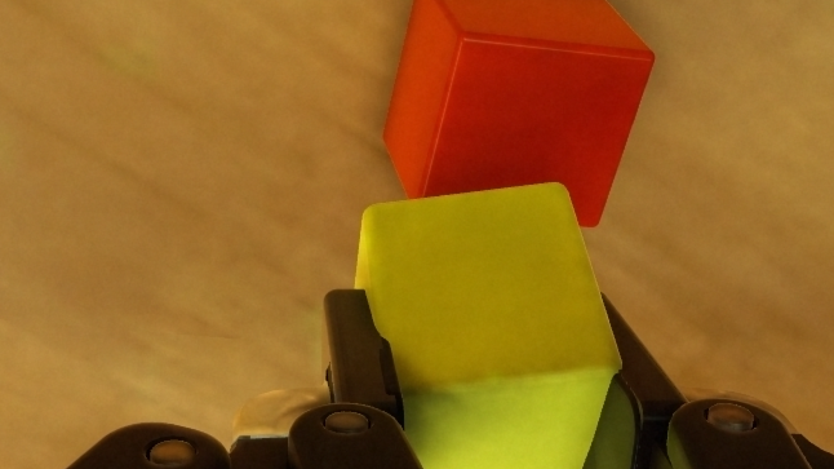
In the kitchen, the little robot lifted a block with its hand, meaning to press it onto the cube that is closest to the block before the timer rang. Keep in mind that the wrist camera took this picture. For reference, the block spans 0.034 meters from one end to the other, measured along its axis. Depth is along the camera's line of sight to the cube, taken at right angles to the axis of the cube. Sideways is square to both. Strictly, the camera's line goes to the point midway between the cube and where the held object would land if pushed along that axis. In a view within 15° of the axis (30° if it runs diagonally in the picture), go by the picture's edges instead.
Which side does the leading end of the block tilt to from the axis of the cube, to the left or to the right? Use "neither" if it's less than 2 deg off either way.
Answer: Right
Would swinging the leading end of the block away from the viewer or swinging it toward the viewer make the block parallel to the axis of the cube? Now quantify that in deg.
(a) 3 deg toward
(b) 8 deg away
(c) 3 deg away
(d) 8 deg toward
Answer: b
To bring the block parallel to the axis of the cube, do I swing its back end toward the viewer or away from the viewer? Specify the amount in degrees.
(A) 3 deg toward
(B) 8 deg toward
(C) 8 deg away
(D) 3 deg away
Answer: B
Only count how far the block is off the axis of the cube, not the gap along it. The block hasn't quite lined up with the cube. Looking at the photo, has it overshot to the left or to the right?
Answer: It has overshot to the left.
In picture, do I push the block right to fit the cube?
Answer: Yes
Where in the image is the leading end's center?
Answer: x=451, y=261
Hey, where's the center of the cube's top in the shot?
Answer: x=533, y=138
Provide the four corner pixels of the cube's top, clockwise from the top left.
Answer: x=458, y=34, x=660, y=53, x=601, y=231, x=414, y=218
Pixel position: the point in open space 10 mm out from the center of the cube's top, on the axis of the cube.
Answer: x=553, y=167
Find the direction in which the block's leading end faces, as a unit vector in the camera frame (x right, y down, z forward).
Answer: [-0.02, -0.69, 0.73]
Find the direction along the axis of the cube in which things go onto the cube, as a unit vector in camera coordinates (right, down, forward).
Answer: [-0.11, -0.51, 0.85]
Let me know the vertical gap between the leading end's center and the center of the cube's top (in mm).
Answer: 21 mm
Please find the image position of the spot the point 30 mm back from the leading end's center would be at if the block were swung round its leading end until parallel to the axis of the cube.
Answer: x=509, y=389
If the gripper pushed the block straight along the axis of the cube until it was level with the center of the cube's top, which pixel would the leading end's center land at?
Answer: x=420, y=192
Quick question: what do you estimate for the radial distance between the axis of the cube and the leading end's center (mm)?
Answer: 20 mm
